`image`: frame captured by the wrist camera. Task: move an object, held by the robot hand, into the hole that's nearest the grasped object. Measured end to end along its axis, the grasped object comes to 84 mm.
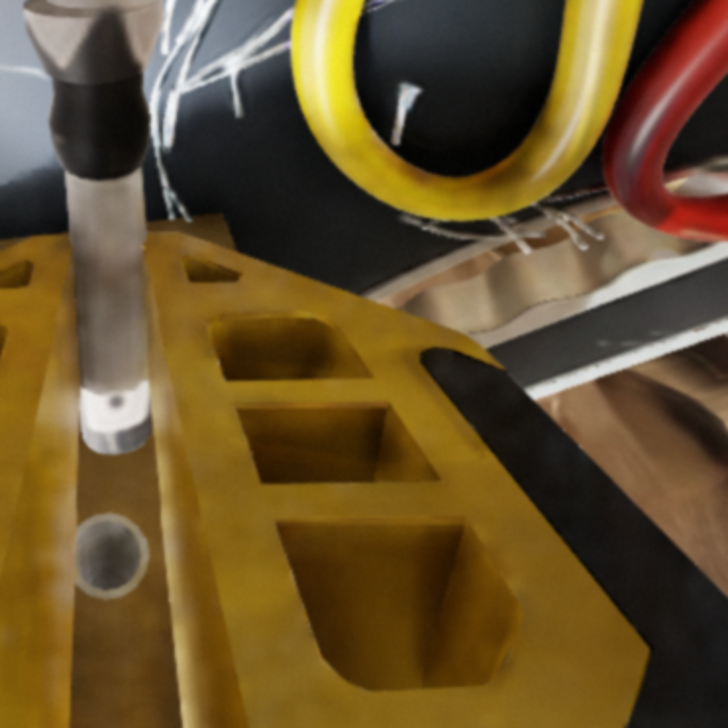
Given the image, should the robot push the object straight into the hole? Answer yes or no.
No. Swing the object's tail end 11° nearer to the camera, pivoting on its leading end. Move the object 0.0025 m to the left and 0.0030 m further from the camera. Then slide it straight in.
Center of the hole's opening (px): (107, 554)
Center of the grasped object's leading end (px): (117, 440)
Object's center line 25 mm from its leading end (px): (109, 266)
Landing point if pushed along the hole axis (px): (126, 575)
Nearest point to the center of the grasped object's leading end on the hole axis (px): (95, 419)
